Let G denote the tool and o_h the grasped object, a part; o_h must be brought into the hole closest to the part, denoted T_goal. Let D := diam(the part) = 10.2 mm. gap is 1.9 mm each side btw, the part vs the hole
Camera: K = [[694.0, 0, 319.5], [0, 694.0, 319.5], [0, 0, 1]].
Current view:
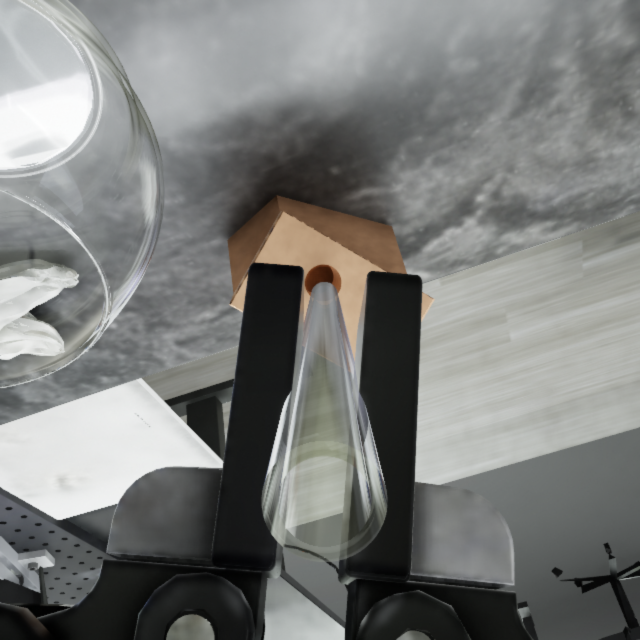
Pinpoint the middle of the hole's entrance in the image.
(323, 282)

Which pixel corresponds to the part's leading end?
(324, 295)

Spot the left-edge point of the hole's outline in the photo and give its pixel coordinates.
(304, 283)

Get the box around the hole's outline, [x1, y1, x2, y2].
[304, 264, 341, 301]

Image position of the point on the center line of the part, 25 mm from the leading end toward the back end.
(324, 301)

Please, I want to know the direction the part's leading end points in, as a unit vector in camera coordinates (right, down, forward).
[0.01, -0.12, 0.99]

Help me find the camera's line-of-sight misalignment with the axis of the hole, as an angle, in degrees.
6.9

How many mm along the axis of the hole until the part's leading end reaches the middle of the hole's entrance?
Unclear from nearly end-on: about 0 to 21 mm. A side view would help.

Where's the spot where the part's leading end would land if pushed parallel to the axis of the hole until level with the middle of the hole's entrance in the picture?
(324, 295)

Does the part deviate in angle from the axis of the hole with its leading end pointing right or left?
Right

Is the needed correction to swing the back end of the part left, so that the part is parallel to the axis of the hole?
No

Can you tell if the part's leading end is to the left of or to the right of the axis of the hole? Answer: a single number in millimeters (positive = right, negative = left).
0.4

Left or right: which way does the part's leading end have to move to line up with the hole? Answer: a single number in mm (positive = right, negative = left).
-0.4

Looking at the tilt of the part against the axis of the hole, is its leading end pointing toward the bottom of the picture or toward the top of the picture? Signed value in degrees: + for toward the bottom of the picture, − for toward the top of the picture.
1.2

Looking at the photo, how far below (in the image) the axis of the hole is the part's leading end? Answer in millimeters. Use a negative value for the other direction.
4.6

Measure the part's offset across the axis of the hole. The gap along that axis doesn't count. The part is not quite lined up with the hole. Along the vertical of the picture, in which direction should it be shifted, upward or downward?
Upward
